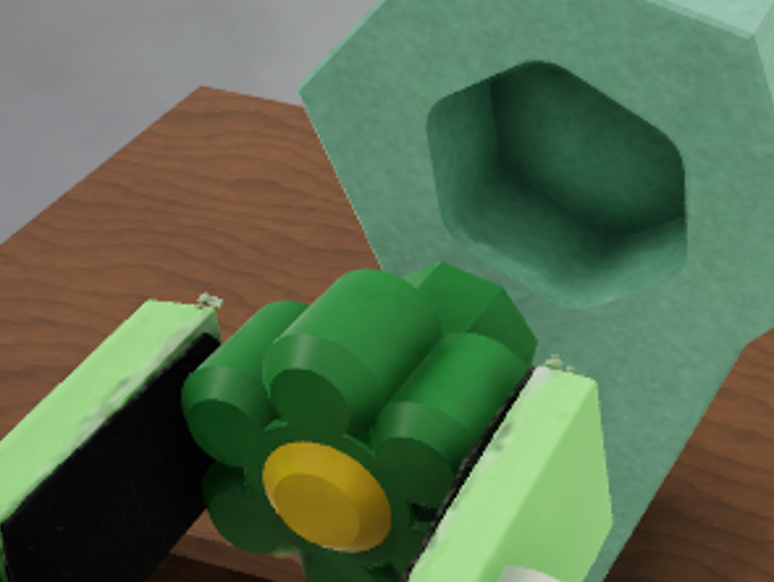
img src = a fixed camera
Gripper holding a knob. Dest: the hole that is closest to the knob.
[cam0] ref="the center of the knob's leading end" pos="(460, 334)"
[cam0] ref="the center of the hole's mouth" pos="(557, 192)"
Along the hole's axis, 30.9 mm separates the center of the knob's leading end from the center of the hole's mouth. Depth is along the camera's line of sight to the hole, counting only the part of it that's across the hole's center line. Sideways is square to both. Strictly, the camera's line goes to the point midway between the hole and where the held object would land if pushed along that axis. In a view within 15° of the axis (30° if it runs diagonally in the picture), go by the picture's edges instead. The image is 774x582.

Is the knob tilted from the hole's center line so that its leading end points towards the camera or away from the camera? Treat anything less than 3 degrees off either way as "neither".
away
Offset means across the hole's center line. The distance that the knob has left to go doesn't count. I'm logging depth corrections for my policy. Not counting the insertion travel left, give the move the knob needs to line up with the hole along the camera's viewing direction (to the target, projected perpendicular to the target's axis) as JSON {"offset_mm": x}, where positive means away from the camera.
{"offset_mm": -1.8}
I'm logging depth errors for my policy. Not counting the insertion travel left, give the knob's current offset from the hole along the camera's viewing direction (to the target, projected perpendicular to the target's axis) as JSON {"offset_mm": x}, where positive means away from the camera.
{"offset_mm": 1.8}
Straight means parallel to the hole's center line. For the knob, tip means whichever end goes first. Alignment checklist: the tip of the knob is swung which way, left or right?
right
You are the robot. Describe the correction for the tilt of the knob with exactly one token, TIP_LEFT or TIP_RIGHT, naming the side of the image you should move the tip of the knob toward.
TIP_LEFT
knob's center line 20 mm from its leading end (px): (382, 429)
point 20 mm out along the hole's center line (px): (499, 273)
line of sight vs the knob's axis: 44 degrees
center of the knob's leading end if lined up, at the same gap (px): (462, 323)
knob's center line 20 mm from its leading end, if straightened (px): (383, 441)
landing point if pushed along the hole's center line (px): (554, 202)
